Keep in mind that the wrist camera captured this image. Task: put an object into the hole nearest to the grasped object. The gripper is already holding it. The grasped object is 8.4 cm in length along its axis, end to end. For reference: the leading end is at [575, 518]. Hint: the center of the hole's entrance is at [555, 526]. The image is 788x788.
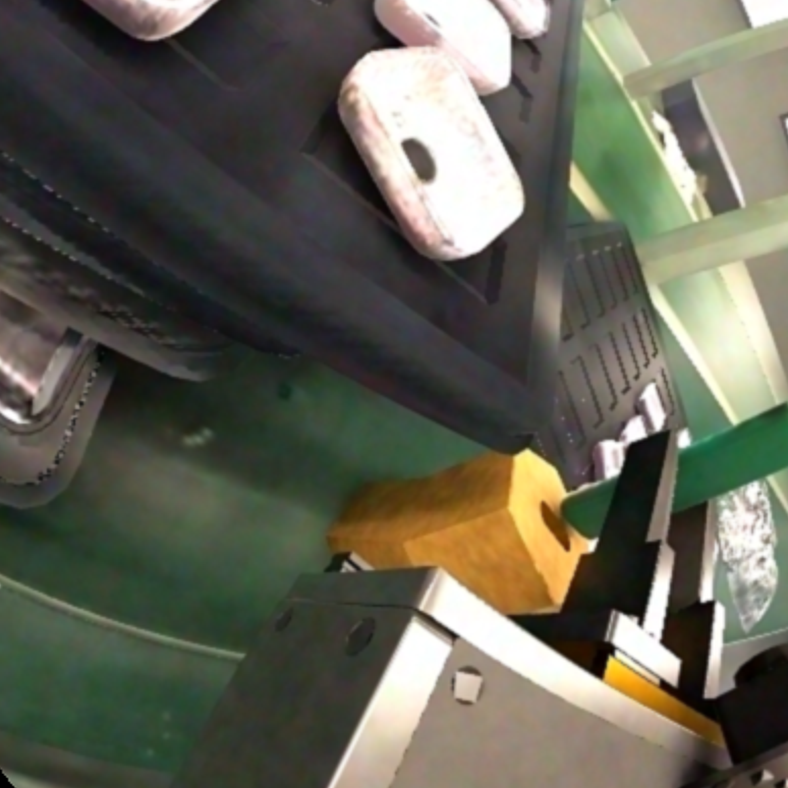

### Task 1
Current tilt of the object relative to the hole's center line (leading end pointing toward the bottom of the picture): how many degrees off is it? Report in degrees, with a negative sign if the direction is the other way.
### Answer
-1
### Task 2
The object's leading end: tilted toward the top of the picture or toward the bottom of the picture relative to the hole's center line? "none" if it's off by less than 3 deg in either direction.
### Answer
none
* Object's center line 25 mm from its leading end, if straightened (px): [641, 493]
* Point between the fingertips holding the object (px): [674, 471]
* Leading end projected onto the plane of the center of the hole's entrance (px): [564, 522]
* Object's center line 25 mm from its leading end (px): [637, 497]
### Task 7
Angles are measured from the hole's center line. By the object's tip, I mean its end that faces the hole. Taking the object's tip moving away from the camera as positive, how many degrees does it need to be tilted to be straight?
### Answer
-14°
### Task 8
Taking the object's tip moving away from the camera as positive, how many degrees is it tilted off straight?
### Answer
14°
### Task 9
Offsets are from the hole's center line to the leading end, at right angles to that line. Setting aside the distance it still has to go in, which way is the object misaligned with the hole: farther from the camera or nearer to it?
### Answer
Farther
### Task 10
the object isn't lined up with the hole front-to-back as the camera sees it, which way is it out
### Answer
back, away from the camera
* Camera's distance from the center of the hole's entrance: 16.4 cm
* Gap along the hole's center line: 4.0 mm
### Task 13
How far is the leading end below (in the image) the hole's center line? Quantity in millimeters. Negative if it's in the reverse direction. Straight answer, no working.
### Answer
-0.3
